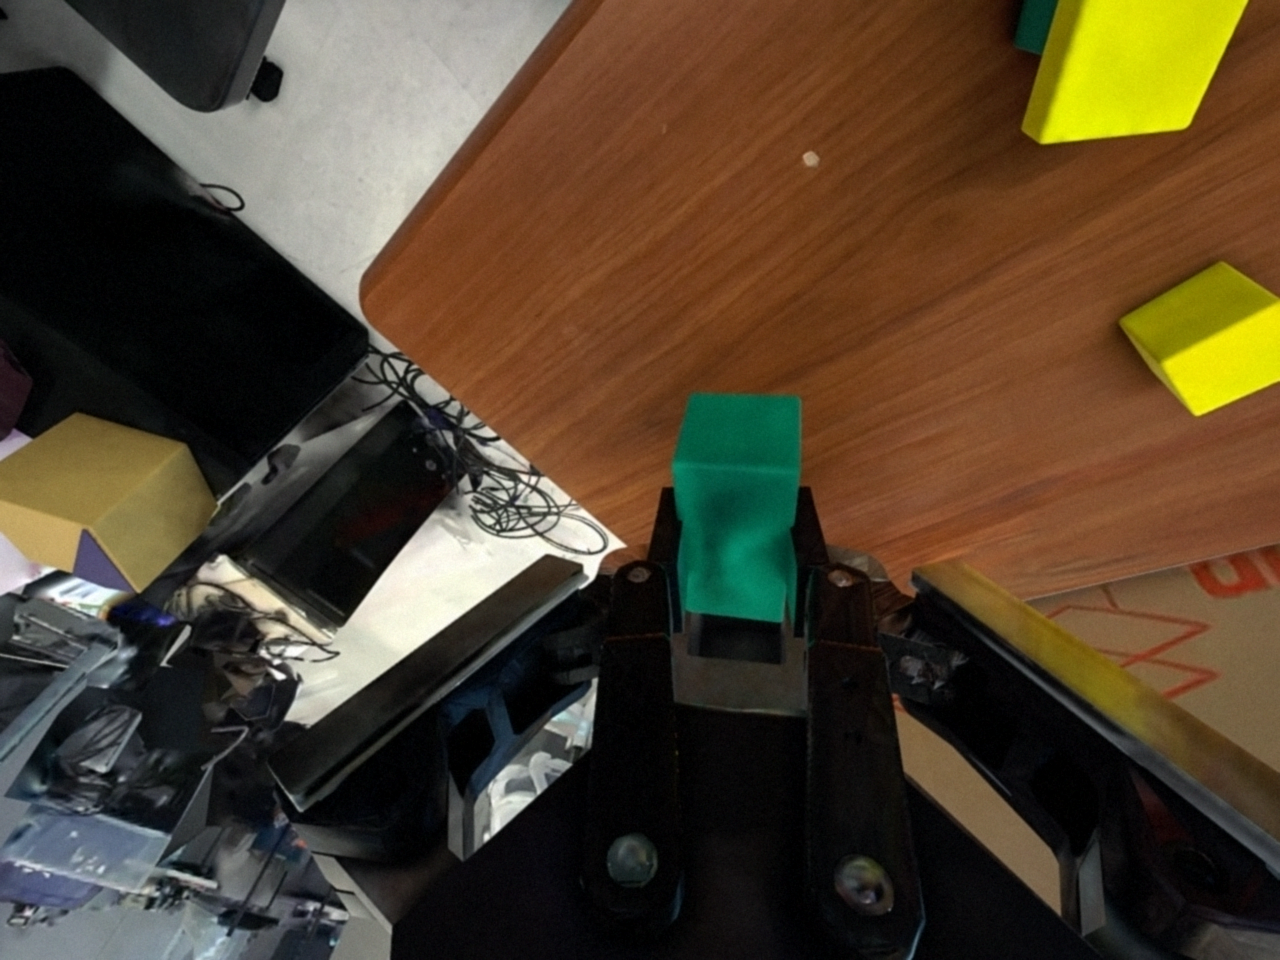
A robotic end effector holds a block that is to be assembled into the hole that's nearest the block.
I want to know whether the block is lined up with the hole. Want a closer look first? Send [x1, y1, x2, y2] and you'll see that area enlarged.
[520, 340, 920, 740]
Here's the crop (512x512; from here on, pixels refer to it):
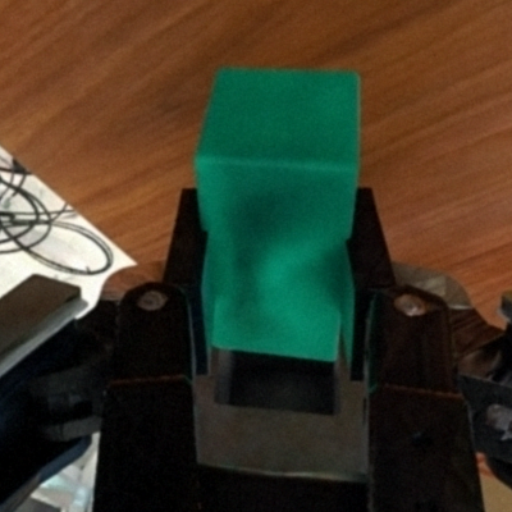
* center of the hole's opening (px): (278, 353)
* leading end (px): (278, 304)
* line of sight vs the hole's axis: 33°
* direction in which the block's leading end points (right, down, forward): [0.11, 0.73, 0.67]
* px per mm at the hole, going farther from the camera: 3.2
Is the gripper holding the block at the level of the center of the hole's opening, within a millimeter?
no
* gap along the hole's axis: 21.9 mm
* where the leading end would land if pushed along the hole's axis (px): (278, 354)
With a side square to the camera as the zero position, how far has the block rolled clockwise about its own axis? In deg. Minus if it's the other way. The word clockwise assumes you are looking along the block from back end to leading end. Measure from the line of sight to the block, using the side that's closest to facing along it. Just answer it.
4
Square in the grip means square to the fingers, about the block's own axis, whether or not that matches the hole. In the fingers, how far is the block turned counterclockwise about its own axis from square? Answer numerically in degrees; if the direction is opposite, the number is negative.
-6
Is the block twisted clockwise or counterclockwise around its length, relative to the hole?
clockwise
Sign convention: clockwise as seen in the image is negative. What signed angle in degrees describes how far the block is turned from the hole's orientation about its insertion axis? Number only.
-2
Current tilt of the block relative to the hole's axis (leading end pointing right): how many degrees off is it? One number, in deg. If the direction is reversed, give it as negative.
-1
